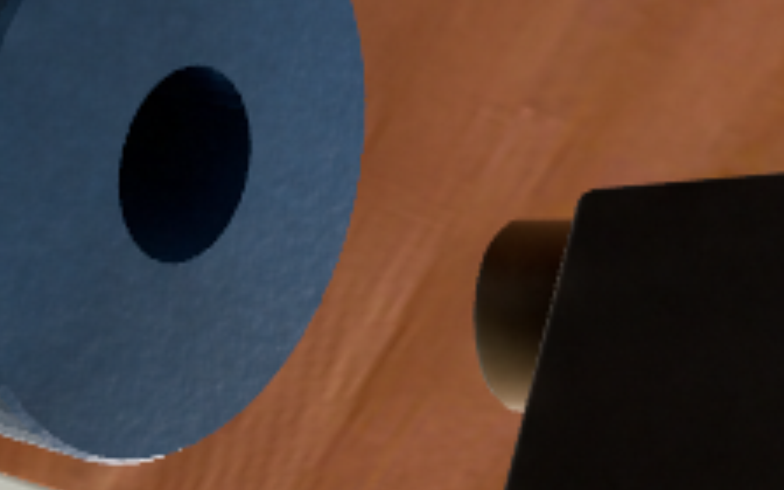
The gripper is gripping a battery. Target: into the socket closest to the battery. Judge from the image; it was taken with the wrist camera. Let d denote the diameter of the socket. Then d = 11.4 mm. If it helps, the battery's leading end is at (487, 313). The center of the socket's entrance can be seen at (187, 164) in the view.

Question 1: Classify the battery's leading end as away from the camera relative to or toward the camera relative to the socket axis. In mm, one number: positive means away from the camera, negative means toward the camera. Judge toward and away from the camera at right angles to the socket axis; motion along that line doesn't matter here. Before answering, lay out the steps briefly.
Leading end at (487, 313), socket at (187, 164)
Gap along the axis ≈ 18.2 mm
Pushed straight in, it lands at (227, 253)
Its miss has a component of 59.1 px away from the camera
Scale that way ≈ 10.87 px/mm
Offset = 59.1 / 10.87 = 5.4 mm
=> 5.4
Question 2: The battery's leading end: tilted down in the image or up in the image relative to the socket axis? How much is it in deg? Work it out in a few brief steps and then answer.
Leading end at (487, 313)
10 mm back along its center line: (660, 316)
If it were straight, that would be at (646, 350)
The difference has a component of 36.3 px up in the image
At about 19.06 px/mm, that's 36.3 / 19.06 = 1.9 mm
Its rear end leans asin(1.9 / 10) = 11° that way, so its leading end points down in the image
=> Down, 11°
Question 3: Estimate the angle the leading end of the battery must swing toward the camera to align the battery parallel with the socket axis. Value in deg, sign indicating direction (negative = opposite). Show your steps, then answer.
If it were straight, the battery would be seen about 59° from end-on
It's seen about 66° from end-on
Its rear end leans 66 - 59 = 7° away from the camera, so its leading end points toward the camera
=> -7
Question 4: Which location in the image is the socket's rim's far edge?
(247, 179)
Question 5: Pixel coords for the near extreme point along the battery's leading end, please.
(450, 305)
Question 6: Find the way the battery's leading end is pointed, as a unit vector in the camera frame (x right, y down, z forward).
[-0.93, 0.02, 0.37]
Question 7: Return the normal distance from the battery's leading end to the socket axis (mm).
7.1 mm
